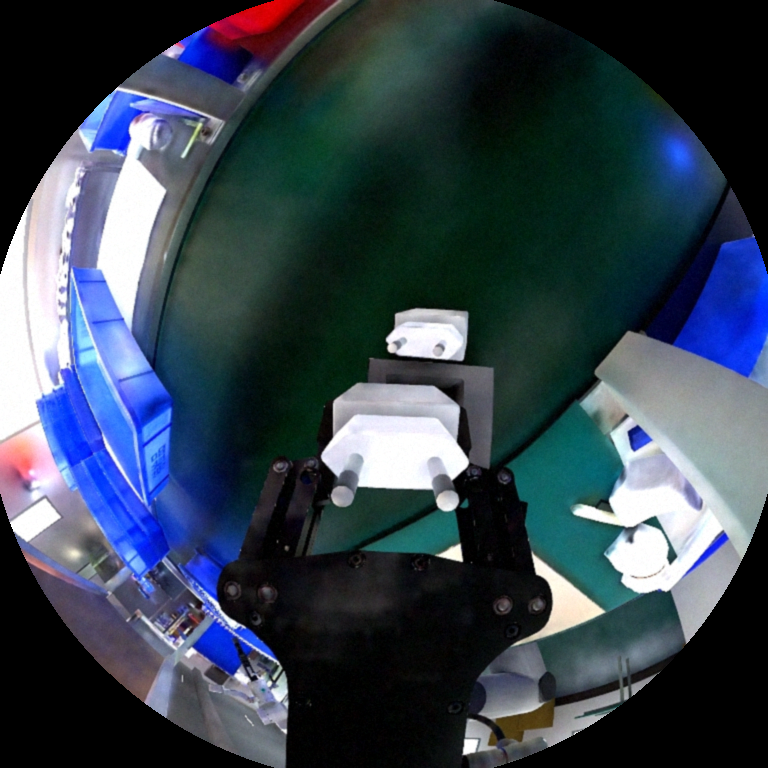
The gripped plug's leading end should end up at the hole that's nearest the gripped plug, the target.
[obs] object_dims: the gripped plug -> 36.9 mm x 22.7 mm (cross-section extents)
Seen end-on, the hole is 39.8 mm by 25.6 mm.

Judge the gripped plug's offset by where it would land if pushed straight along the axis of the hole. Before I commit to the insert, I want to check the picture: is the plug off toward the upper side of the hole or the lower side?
It's off toward the lower side in the picture.
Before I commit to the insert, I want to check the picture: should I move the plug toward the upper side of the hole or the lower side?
Move it toward the upper side in the picture.
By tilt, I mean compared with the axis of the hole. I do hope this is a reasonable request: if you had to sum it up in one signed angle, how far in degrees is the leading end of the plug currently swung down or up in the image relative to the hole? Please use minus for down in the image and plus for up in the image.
+14°
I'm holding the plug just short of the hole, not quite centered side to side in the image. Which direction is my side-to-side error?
Leftward.
